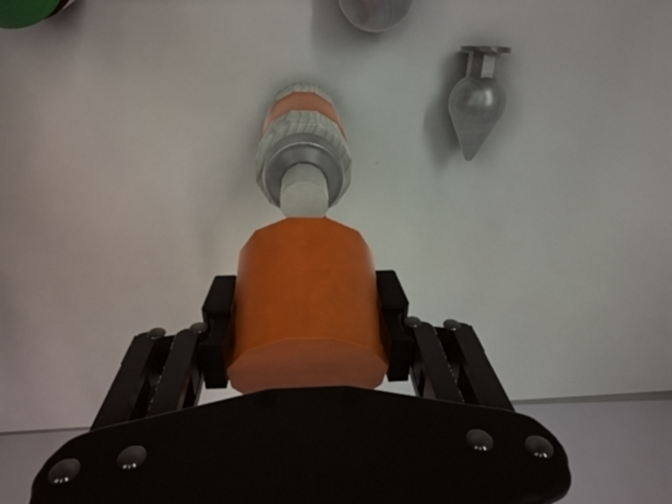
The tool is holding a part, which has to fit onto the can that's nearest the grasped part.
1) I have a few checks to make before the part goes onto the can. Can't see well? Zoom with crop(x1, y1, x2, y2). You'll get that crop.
crop(110, 130, 440, 460)
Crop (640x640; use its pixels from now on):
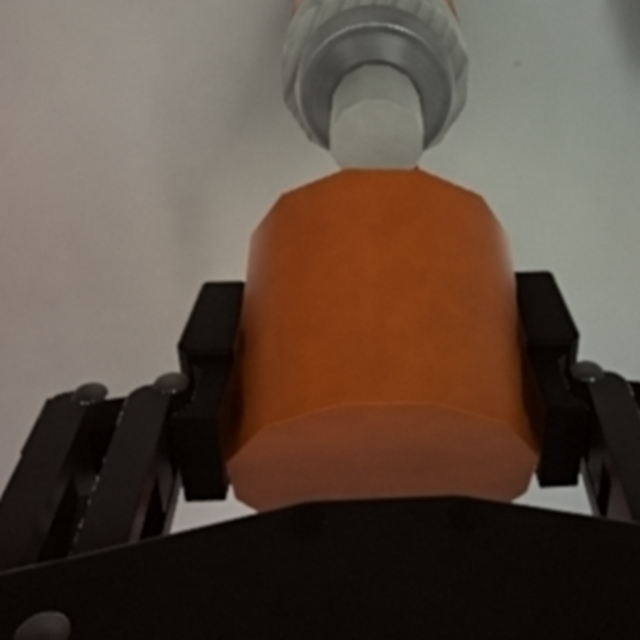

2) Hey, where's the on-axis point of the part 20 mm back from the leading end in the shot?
[382, 357]

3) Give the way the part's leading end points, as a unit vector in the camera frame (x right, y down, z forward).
[-0.05, -0.76, 0.64]

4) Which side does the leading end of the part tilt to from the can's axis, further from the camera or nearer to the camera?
nearer

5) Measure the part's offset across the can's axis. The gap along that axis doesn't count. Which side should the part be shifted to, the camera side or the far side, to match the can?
The camera side, 7 mm.

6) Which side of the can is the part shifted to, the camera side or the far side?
The far side, 7 mm.

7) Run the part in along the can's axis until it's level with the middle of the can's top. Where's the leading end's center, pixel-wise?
[379, 174]

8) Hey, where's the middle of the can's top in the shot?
[376, 143]

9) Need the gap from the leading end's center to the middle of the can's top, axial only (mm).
30

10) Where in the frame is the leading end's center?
[380, 255]
